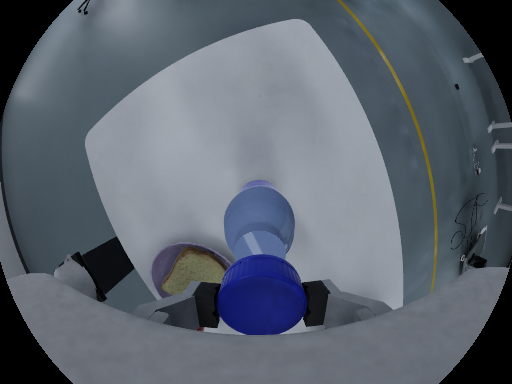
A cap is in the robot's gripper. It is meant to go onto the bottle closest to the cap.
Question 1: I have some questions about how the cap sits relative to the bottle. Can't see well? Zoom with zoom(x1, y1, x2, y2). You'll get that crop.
zoom(200, 220, 330, 350)
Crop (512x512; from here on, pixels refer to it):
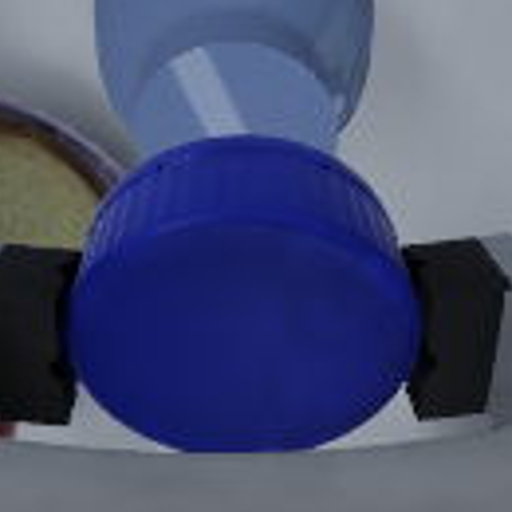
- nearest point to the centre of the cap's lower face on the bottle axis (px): (242, 245)
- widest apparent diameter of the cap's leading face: 308 px
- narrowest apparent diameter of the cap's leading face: 241 px
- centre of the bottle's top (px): (238, 135)
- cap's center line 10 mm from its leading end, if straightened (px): (243, 317)
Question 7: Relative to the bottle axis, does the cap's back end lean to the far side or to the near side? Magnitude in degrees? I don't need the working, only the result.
2 degrees to the near side
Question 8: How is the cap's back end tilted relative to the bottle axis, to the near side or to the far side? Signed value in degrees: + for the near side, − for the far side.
+2
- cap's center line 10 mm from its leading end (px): (241, 315)
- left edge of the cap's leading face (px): (87, 268)
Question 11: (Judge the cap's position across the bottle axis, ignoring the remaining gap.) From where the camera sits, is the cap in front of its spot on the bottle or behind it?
behind
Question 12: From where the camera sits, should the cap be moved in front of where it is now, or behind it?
in front
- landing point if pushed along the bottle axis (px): (237, 155)
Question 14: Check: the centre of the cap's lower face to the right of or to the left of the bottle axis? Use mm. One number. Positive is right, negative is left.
-0.2
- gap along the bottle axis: 32.3 mm
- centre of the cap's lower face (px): (241, 268)
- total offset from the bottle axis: 3.8 mm
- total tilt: 2 degrees
